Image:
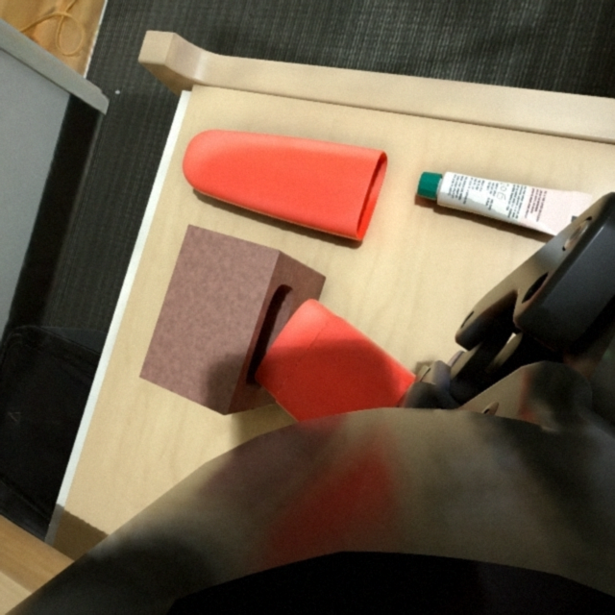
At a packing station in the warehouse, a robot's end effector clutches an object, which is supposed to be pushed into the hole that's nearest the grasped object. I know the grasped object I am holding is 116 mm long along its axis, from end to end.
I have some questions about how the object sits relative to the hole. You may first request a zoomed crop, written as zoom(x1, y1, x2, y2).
zoom(160, 190, 420, 450)
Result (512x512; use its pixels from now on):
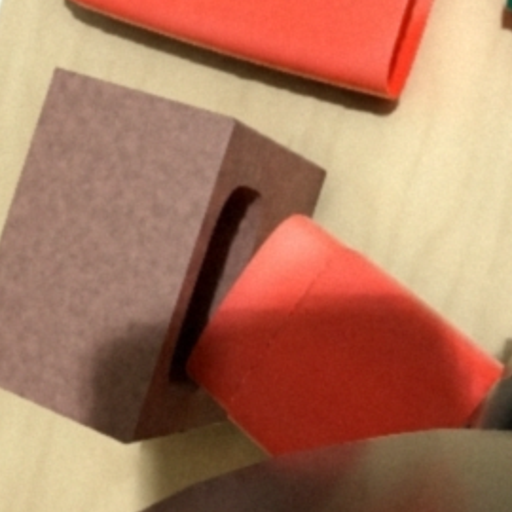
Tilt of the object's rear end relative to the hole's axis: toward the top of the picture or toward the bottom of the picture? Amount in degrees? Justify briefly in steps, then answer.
Leading end at (248, 295)
30 mm back along its center line: (356, 386)
If it were straight, that would be at (382, 343)
The difference has a component of 49.4 px toward the bottom of the picture
At about 5.16 px/mm, that's 49.4 / 5.16 = 9.6 mm
Its rear end leans asin(9.6 / 30) = 19° that way, so its leading end points toward the top of the picture
=> 19° down
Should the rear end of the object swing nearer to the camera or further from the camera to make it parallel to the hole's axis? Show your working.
If it were straight, the object would be seen about 68° from end-on
It's seen about 66° from end-on
Its rear end leans 68 - 66 = 2° nearer to the camera, so its leading end points further from the camera
=> Further
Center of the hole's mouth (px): (217, 291)
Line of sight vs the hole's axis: 66°
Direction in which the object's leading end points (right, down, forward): [-0.72, -0.56, 0.41]
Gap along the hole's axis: 6.8 mm
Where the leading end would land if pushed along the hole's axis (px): (220, 284)
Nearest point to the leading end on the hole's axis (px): (245, 301)
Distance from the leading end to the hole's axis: 1.5 mm
